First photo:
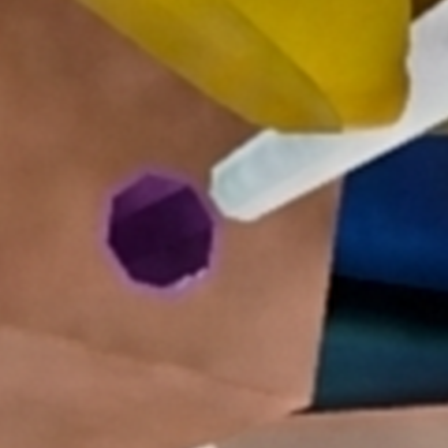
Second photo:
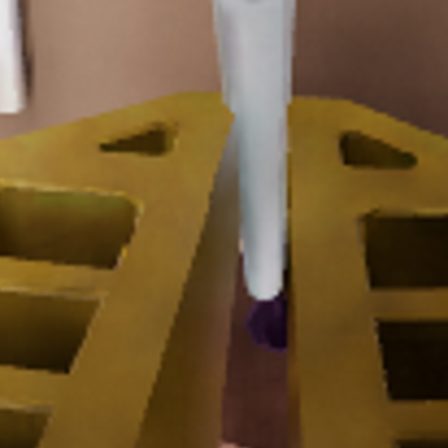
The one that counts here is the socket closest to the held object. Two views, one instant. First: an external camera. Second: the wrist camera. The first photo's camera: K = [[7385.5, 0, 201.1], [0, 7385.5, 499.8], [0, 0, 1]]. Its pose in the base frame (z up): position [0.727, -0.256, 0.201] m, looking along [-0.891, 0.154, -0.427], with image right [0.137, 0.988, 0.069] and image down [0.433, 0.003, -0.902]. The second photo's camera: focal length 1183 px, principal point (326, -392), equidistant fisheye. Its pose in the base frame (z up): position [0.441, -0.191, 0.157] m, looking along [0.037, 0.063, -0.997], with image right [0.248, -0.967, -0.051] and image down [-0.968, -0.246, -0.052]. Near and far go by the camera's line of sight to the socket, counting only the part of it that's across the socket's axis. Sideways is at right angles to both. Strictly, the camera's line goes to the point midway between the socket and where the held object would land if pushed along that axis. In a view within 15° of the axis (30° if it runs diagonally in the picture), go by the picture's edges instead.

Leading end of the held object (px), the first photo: (237, 190)
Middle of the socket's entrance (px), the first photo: (160, 232)
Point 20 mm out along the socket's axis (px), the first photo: (315, 156)
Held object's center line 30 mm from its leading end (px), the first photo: (430, 70)
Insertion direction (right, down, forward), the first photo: [-0.40, 0.16, 0.90]
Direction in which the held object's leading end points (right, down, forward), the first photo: [-0.30, 0.15, 0.94]
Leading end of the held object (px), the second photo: (264, 288)
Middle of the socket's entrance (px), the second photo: (279, 322)
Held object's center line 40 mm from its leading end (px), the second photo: (255, 50)
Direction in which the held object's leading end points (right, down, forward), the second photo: [-0.02, 0.85, 0.52]
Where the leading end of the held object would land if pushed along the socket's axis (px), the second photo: (275, 325)
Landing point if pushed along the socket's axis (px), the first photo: (166, 225)
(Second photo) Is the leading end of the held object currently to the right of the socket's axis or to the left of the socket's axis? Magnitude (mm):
0 mm
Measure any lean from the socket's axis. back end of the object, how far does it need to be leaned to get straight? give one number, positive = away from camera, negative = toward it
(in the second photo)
+1.8°
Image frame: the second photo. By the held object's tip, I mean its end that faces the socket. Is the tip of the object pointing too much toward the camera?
No
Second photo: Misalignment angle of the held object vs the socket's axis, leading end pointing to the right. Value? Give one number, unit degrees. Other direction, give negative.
-5.3
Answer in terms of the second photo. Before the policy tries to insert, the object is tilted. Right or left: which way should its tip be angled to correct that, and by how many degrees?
Right, 5.3 degrees
